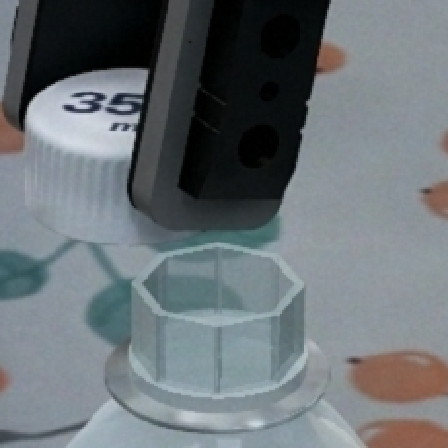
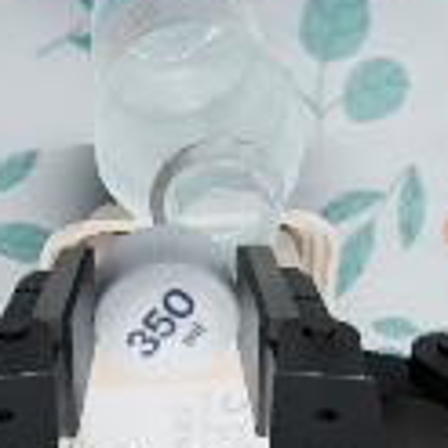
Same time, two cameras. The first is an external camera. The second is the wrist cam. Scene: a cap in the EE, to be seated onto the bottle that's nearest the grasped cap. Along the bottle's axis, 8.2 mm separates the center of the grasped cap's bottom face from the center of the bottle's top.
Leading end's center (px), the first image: (129, 200)
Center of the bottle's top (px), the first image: (218, 284)
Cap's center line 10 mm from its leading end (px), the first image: (129, 137)
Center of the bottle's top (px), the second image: (226, 234)
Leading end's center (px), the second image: (163, 281)
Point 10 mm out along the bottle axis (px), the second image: (234, 260)
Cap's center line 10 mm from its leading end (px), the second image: (166, 310)
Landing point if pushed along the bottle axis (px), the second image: (160, 259)
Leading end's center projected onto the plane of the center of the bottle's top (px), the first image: (130, 250)

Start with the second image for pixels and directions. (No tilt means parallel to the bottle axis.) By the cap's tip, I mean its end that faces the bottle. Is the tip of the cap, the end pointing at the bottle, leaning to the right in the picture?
Yes

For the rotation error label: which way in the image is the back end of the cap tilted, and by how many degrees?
Left, 1.6°

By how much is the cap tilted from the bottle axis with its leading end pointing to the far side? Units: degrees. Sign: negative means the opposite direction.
1.6

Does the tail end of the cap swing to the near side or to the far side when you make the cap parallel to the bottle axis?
Far side

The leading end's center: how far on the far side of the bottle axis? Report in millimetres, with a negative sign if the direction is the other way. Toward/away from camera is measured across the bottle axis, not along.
3.2

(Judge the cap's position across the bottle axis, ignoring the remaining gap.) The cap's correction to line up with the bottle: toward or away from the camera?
Toward

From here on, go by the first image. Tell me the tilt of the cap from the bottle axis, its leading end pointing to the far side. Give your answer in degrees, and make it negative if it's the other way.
-2.3
